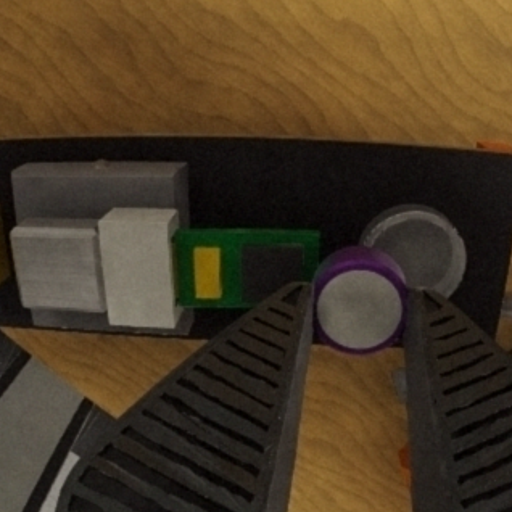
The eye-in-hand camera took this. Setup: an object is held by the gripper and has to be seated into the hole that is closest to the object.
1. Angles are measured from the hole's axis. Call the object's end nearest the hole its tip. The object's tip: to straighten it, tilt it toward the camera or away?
Toward, by 6°.
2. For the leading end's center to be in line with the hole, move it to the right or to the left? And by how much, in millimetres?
right, 11.9 mm
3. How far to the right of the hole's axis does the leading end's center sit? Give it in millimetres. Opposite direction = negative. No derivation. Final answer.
-11.9
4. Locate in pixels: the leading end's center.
(359, 290)
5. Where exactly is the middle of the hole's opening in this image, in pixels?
(413, 264)
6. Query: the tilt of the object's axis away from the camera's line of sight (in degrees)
20°
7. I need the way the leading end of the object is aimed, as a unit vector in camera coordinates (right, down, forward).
[0.01, -0.31, 0.95]
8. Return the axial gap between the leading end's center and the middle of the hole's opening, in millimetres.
11.5 mm
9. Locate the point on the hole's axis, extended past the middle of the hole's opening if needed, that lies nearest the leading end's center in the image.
(422, 286)
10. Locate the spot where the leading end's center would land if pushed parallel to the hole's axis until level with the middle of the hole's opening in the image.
(355, 267)
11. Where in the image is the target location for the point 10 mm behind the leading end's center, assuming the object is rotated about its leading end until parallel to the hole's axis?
(363, 315)
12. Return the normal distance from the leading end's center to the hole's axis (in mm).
12.2 mm
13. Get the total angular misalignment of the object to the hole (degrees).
6°
